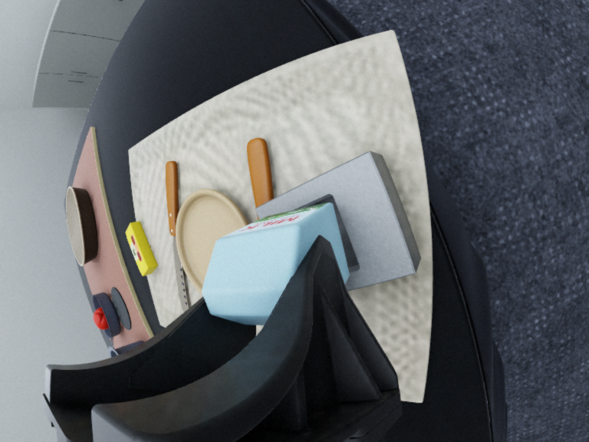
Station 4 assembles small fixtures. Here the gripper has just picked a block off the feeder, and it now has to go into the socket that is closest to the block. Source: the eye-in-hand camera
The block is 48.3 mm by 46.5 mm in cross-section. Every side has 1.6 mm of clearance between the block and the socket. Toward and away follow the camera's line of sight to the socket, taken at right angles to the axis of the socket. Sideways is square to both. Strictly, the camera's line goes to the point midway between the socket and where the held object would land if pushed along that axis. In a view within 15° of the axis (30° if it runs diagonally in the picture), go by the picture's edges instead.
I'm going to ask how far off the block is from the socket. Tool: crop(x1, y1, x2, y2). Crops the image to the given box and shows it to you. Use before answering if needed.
crop(150, 120, 410, 380)
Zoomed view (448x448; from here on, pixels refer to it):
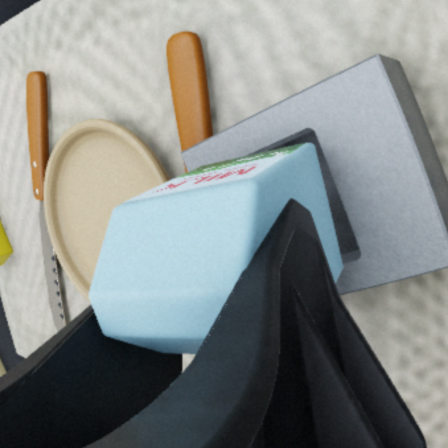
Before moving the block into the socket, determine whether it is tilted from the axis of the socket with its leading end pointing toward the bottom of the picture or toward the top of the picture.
Up
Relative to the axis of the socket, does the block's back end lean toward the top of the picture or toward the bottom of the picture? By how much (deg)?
Down, 7.9°
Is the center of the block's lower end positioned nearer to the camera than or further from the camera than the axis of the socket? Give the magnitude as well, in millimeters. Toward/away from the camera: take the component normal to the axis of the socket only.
Further, 0.2 mm
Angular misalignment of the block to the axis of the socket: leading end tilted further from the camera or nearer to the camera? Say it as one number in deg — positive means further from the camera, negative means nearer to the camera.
6.2
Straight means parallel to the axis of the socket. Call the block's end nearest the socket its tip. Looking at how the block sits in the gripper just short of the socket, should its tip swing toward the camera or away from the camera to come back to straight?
Its tip should swing 6.2° toward the camera.
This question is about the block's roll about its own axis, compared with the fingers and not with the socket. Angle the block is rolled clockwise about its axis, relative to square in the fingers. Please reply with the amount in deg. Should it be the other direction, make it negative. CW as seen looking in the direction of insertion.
9.8
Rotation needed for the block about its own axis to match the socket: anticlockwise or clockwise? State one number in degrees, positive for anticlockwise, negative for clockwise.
10.5
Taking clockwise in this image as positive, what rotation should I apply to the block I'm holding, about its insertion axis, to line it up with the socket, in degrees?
-10.5°
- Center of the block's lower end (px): (271, 216)
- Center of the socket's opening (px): (282, 212)
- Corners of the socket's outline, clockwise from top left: (211, 171), (312, 125), (362, 258), (255, 286)
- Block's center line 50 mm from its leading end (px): (209, 272)
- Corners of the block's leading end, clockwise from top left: (200, 166), (314, 140), (344, 268), (234, 280)
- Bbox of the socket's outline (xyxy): [211, 125, 362, 286]
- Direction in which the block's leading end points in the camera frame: [0.38, -0.23, 0.89]
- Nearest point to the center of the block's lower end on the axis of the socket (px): (272, 217)
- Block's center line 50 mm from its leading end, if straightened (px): (184, 256)
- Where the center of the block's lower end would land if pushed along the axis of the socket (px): (281, 211)
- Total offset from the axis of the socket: 0.4 mm
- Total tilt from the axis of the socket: 10.0°
